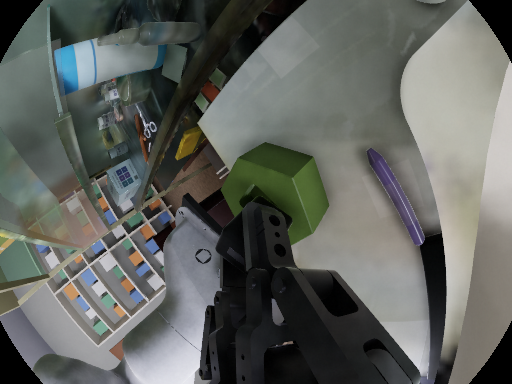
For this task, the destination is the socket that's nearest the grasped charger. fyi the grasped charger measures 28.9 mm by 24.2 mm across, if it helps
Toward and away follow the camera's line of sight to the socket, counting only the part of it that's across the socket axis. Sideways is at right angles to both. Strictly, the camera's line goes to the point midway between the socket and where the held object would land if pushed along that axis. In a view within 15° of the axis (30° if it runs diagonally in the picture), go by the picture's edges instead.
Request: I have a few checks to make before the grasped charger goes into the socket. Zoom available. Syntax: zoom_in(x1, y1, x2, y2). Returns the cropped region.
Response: zoom_in(150, 130, 320, 300)
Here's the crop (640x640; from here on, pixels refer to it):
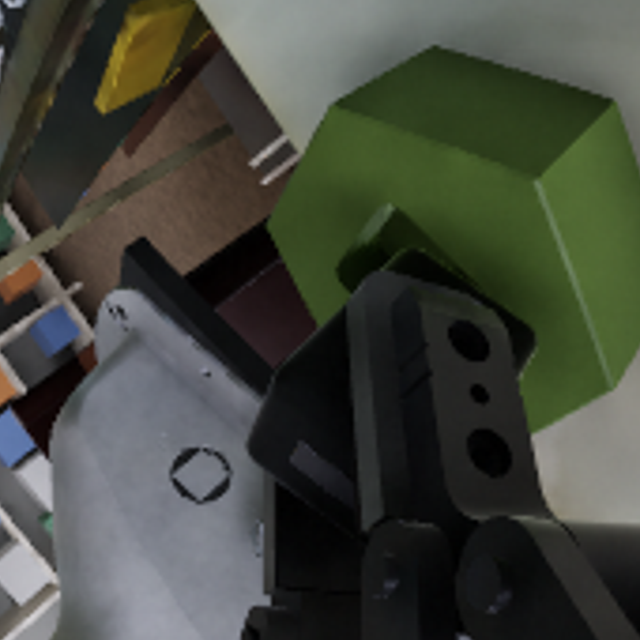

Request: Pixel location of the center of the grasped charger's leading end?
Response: (451, 325)

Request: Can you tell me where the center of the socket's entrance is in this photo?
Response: (419, 300)

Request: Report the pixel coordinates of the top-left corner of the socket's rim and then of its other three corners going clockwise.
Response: (387, 195), (523, 331), (445, 389), (330, 273)

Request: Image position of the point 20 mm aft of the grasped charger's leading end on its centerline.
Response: (400, 389)

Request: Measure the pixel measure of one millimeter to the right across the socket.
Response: 5.2

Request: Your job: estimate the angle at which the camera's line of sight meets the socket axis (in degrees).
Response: 52

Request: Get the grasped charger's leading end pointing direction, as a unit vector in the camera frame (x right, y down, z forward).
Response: [0.46, -0.42, 0.78]

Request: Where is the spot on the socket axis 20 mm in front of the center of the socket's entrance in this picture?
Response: (356, 361)

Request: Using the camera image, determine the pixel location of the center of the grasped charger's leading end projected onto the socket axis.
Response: (402, 316)

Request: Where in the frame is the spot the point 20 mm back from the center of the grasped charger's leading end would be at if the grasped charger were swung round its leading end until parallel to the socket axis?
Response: (386, 394)

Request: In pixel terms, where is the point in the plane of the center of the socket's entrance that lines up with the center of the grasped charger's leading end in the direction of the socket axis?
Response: (468, 307)

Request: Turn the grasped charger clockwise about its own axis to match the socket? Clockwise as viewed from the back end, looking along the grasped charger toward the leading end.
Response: Yes

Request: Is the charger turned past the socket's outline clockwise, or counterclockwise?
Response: counterclockwise

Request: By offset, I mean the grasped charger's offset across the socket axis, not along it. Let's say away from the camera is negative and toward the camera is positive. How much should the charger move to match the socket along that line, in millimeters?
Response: -9 mm

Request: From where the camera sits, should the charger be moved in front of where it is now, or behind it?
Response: behind

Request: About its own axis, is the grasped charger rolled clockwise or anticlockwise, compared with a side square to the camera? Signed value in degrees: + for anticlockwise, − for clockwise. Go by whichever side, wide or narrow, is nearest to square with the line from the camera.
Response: +3

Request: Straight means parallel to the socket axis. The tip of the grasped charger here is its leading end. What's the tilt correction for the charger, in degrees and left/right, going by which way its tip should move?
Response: 3° right

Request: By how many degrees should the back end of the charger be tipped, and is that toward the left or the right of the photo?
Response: 3°, toward the left.

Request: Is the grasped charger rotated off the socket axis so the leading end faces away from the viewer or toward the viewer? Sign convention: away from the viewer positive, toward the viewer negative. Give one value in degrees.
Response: +10

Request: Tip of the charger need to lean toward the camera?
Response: Yes
